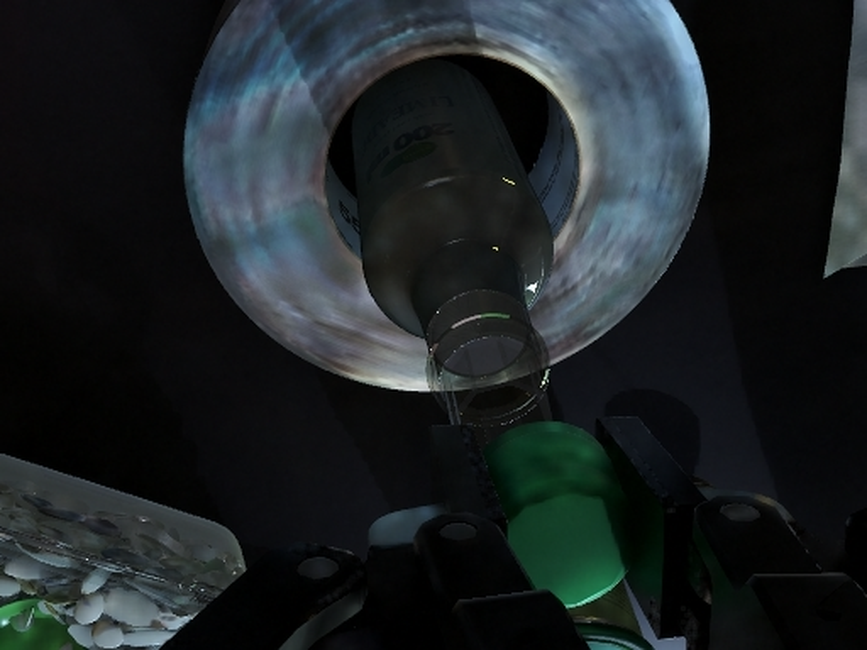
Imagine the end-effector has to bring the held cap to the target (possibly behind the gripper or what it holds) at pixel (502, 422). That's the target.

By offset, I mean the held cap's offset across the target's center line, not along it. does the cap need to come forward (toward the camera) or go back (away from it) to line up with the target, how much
back, 2 mm

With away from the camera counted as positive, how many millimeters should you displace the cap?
2 mm

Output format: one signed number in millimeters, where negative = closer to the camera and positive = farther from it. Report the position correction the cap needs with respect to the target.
2

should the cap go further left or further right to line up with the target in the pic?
further left

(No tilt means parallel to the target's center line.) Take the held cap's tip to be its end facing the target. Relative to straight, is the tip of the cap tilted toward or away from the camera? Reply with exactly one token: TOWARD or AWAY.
AWAY

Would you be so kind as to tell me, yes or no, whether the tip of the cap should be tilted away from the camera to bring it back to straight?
No

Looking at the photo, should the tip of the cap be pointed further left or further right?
It should be pointed further right.
